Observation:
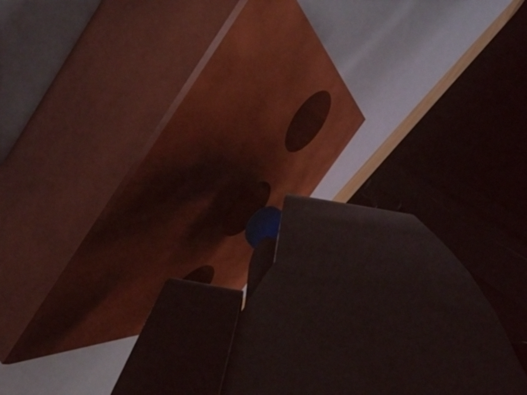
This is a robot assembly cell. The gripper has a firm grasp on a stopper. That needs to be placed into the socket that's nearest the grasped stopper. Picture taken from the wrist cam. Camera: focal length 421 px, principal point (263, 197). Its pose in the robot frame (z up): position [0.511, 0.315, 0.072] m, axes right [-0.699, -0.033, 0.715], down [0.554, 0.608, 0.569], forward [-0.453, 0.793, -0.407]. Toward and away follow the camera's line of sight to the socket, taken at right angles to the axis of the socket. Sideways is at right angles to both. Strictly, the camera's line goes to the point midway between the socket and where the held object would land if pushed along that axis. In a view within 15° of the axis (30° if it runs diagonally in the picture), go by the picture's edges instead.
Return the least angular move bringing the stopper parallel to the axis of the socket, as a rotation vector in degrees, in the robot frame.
[-10, -4, 0]
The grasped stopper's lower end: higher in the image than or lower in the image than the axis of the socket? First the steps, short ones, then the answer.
Leading end at (260, 223), socket at (247, 209)
Gap along the axis ≈ 4.6 mm
Pushed straight in, it lands at (247, 213)
Its miss has a component of 2.6 px down in the image
Scale that way ≈ 3.9 px/mm
Offset = 2.6 / 3.9 = 0.7 mm
Final answer: Lower
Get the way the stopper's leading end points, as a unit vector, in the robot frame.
[-0.08, 0.18, -0.98]
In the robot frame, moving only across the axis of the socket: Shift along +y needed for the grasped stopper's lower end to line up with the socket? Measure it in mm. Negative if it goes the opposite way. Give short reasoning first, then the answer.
Move down in the image ≈ -0.7 mm, along [0.89, 0.45, 0.00]
Move farther from the camera ≈ -1.6 mm, along [-0.45, 0.89, 0.00]
y: -0.7 × 0.45 + -1.6 × 0.89 = -1.7 mm
Final answer: -1.7
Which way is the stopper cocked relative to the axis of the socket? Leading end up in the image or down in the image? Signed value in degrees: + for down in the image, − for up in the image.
+1
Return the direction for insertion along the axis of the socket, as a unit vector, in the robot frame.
[0.00, 0.00, -1.00]
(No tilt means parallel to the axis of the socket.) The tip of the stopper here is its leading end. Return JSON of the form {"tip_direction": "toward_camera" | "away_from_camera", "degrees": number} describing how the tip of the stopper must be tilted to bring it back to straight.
{"tip_direction": "toward_camera", "degrees": 11}
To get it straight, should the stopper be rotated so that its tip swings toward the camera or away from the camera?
Toward the camera
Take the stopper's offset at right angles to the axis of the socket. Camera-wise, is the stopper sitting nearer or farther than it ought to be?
farther
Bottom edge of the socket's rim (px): (225, 235)
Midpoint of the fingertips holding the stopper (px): (300, 241)
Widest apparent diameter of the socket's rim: 68 px
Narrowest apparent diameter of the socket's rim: 28 px
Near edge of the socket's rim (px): (235, 199)
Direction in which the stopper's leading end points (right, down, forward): [-0.65, -0.49, 0.58]
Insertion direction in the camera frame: [-0.71, -0.57, 0.41]
